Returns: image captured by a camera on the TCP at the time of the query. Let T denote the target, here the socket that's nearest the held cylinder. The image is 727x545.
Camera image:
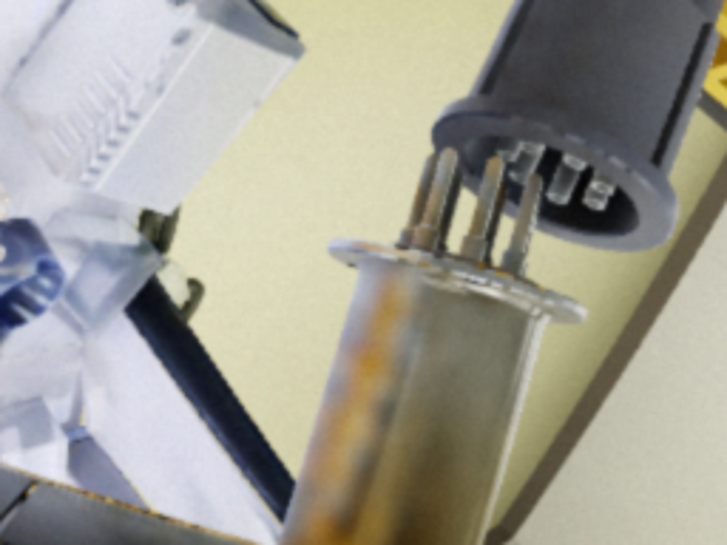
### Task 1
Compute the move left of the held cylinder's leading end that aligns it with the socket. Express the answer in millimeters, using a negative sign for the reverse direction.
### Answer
-7.1

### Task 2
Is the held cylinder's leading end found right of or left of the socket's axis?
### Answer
left

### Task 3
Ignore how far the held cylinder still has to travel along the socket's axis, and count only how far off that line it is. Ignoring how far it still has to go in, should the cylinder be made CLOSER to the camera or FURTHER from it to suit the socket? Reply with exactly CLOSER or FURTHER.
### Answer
FURTHER

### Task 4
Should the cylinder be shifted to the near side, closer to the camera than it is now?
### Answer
No

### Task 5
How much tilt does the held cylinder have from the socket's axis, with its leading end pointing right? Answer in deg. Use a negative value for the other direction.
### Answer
-9.8

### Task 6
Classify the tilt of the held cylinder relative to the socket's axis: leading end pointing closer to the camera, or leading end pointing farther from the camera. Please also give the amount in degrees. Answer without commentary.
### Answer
9.4° closer
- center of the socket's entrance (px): [549, 188]
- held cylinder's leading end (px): [488, 167]
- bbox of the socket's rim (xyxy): [464, 136, 636, 235]
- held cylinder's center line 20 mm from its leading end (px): [439, 343]
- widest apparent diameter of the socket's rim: 186 px
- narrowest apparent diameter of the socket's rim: 69 px
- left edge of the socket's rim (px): [464, 149]
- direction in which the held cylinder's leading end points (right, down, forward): [0.28, -0.93, 0.25]
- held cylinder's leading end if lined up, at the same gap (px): [541, 206]
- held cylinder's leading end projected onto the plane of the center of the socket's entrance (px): [497, 149]
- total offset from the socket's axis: 8.2 mm
